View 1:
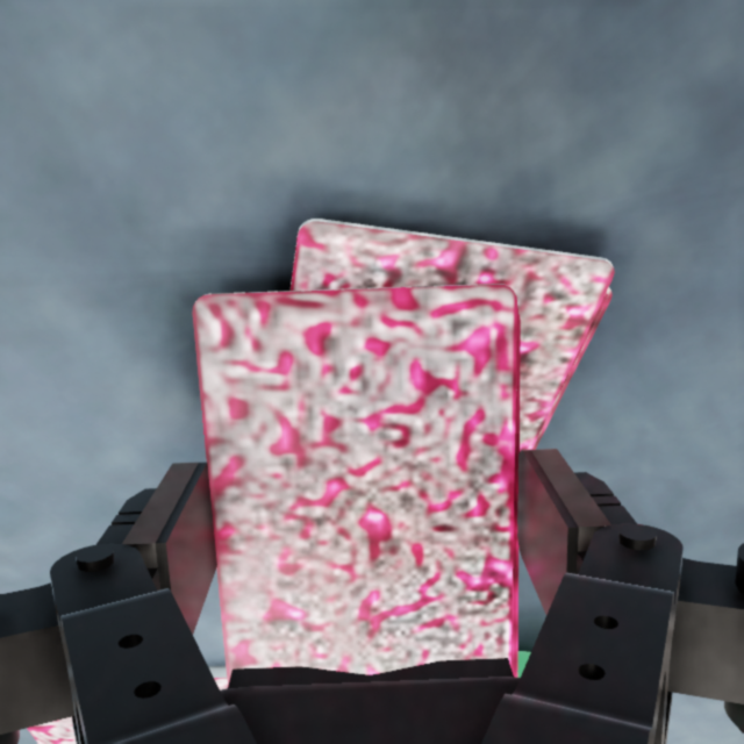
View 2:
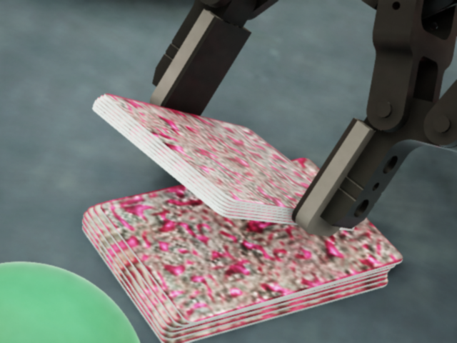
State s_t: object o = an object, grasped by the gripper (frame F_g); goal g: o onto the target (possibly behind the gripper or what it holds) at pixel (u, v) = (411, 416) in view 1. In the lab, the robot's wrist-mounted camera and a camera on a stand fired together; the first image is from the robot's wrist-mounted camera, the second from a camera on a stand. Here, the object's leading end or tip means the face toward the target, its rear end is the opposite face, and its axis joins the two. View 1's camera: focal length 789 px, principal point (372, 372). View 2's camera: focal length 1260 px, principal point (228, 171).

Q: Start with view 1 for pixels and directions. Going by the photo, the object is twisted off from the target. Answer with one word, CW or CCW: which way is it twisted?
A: CCW
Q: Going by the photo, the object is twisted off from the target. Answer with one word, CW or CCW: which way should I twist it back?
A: CW
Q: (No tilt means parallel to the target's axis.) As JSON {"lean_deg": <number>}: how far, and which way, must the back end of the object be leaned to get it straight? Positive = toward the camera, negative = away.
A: {"lean_deg": -27}
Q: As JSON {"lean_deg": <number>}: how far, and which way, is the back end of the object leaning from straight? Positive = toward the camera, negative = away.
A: {"lean_deg": 27}
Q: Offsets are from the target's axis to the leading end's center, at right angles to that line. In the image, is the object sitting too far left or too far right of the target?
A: Left
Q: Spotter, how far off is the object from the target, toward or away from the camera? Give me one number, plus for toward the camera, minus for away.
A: -7 mm
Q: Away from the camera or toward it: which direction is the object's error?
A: Away from the camera.
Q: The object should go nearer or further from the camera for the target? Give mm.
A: Nearer, 7 mm.
